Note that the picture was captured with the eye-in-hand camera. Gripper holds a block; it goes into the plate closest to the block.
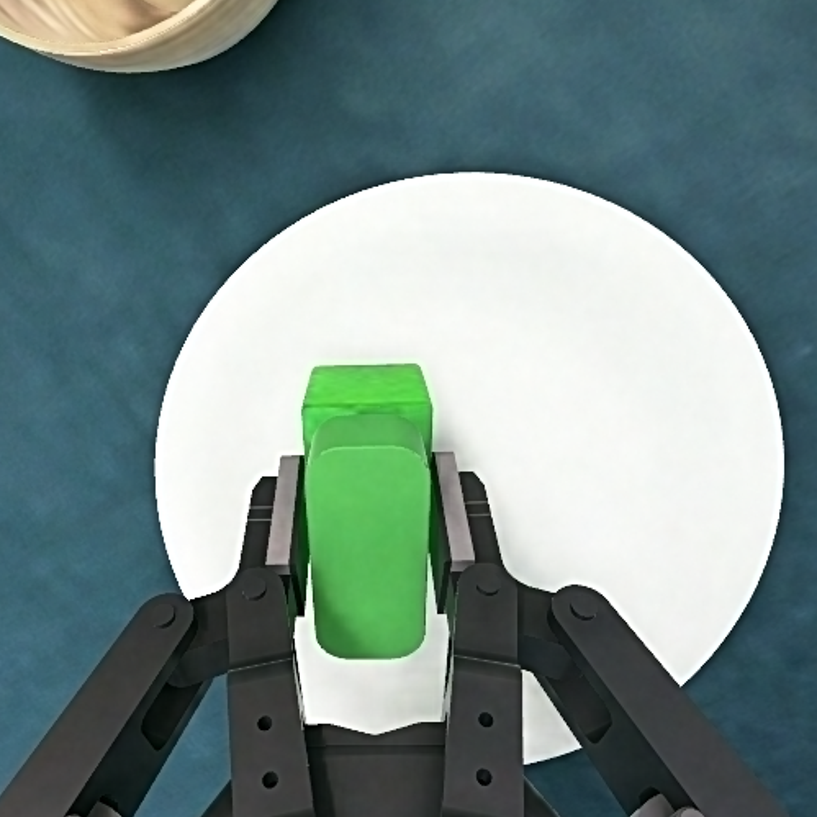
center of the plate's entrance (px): [440, 508]
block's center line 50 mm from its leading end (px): [368, 547]
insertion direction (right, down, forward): [0.18, -0.23, 0.96]
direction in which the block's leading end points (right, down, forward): [0.02, -0.44, 0.90]
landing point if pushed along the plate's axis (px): [372, 455]
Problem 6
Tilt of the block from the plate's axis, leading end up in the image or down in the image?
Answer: up
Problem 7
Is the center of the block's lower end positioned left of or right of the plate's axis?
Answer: left
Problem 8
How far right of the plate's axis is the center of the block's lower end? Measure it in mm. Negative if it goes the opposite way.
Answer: -24
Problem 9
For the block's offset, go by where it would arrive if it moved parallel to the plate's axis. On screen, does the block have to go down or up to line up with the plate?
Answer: Down
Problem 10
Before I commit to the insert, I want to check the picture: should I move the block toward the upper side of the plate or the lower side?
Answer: Move it toward the lower side in the picture.
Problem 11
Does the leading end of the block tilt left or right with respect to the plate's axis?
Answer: left
